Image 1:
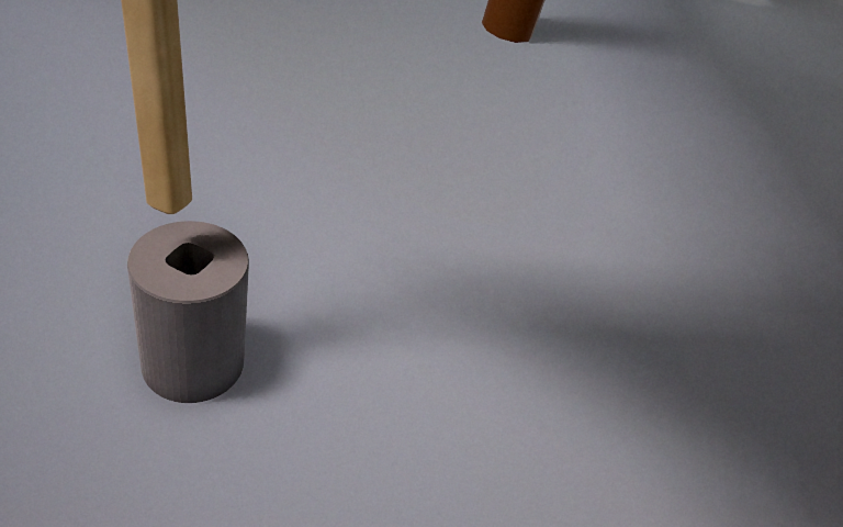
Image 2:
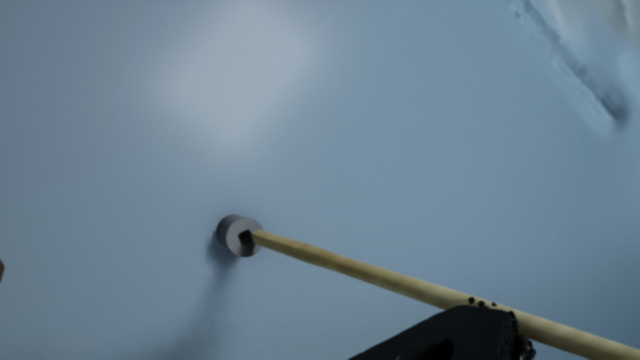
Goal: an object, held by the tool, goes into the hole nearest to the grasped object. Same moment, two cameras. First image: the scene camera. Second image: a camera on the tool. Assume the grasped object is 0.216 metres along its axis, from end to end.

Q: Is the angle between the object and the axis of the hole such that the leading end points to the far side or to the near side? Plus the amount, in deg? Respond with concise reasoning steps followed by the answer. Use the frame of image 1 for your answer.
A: If it were straight, the object would be seen about 50° from end-on
It's seen about 55° from end-on
Its rear end leans 55 - 50 = 5° to the far side, so its leading end points to the near side
Answer: Near side, 5 degrees

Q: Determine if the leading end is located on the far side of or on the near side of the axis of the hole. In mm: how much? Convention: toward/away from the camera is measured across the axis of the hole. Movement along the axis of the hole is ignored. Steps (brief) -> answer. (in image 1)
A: Image 1: leading end at (170, 204), hole at (189, 258)
Image 2: leading end at (257, 236), hole at (245, 237)
Let g be the gap along the axis, d the offset away from image 1's camera, and s the offset to the right in image 1
s ≈ -3.2 mm
In image 1 it looks 10.6 mm out along the axis: 0.71 g + 0.71 d + 0.01 s = 10.6
In image 2 it looks 5.7 mm out along the axis: 0.24 g + 0.97 d - 0.01 s = 5.7
Solving: g = 12.1 mm, d = 2.8 mm
Answer: Far side, 2.8 mm

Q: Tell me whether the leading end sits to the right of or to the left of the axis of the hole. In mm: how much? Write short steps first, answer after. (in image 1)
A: Leading end at (170, 204), hole at (189, 258)
Gap along the axis ≈ 12.3 mm
Pushed straight in, it lands at (172, 249)
Its miss has a component of 16.4 px left
Scale that way ≈ 5.17 px/mm
Offset = 16.4 / 5.17 = 3.2 mm
Answer: Left, 3.2 mm

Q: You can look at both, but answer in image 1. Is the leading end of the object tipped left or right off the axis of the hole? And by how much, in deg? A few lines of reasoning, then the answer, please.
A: Leading end at (170, 204)
30 mm back along its center line: (155, 54)
If it were straight, that would be at (161, 62)
The difference has a component of 6.0 px left
At about 6.63 px/mm, that's 6.0 / 6.63 = 0.9 mm
Its rear end leans asin(0.9 / 30) = 2° that way, so its leading end points right
Answer: Right, 2 degrees
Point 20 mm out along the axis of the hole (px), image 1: (186, 181)
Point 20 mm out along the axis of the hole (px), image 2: (253, 241)
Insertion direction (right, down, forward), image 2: [-0.37, 0.01, 0.93]
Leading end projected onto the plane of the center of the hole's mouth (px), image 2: (252, 234)
